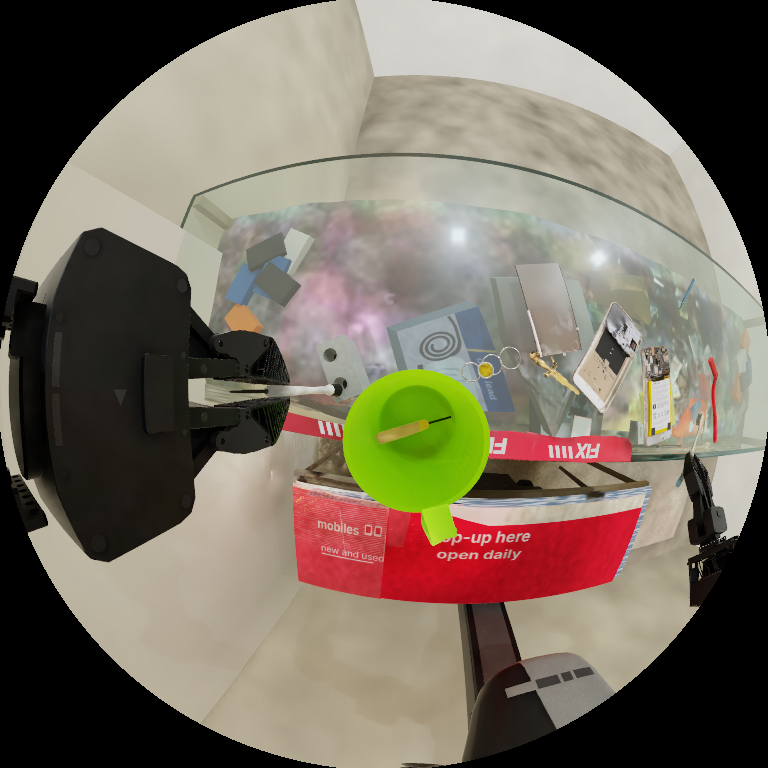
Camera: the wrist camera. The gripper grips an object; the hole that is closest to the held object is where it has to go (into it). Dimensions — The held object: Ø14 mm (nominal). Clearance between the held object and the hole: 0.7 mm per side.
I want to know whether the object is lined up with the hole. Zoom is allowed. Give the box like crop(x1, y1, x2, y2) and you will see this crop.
crop(290, 350, 390, 450)
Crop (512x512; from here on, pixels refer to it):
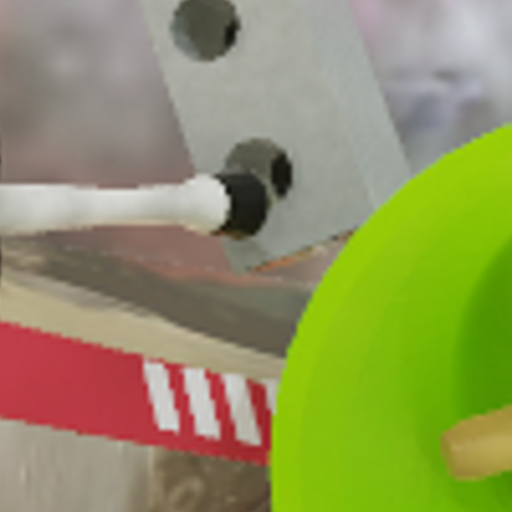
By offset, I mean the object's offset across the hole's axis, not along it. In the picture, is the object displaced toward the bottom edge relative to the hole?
Yes
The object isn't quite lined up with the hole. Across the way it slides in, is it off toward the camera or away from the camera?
toward
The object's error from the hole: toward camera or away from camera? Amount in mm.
Toward camera, 2.2 mm.
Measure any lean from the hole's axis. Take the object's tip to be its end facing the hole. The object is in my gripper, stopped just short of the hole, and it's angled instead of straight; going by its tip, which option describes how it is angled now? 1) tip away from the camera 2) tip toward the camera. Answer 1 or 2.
2
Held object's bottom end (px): (241, 203)
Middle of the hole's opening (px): (256, 175)
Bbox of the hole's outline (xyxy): [221, 137, 292, 212]
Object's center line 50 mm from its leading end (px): (80, 207)
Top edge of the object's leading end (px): (241, 168)
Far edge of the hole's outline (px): (221, 175)
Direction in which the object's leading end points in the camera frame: [0.39, 0.01, 0.92]
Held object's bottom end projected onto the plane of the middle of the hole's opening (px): (267, 202)
